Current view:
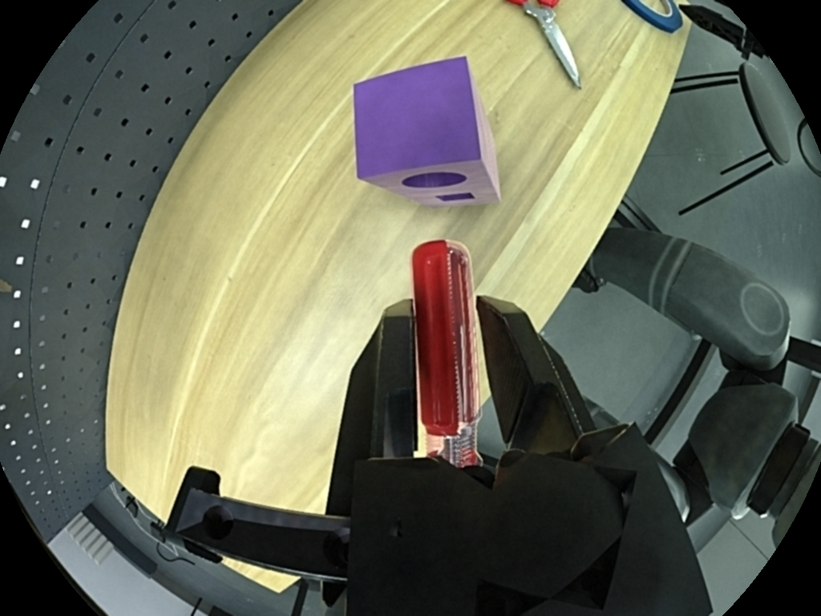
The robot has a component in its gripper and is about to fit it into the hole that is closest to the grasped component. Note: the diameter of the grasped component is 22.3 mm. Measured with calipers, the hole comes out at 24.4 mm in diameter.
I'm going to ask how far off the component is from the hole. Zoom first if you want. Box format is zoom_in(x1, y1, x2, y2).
zoom_in(230, 110, 600, 480)
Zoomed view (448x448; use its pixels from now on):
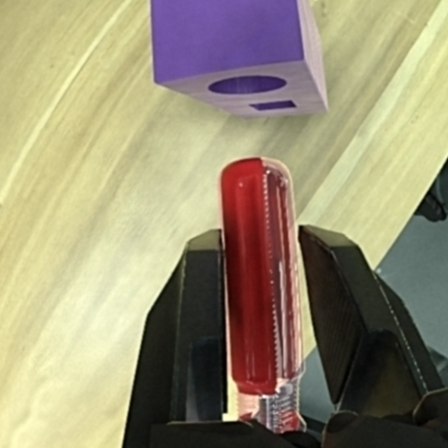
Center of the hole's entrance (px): [247, 85]
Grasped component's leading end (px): [252, 164]
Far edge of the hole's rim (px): [248, 94]
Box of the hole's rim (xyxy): [207, 75, 287, 94]
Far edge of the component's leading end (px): [253, 173]
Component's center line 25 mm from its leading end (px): [259, 247]
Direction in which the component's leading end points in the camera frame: [-0.06, -0.99, 0.12]
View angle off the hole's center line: 76°
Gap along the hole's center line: 24.7 mm
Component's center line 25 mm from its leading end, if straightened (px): [257, 245]
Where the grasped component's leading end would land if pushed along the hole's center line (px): [246, 84]
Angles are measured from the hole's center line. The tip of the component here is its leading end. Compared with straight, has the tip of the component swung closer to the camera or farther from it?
farther
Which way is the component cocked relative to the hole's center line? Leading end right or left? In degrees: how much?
1° left
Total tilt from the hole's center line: 17°
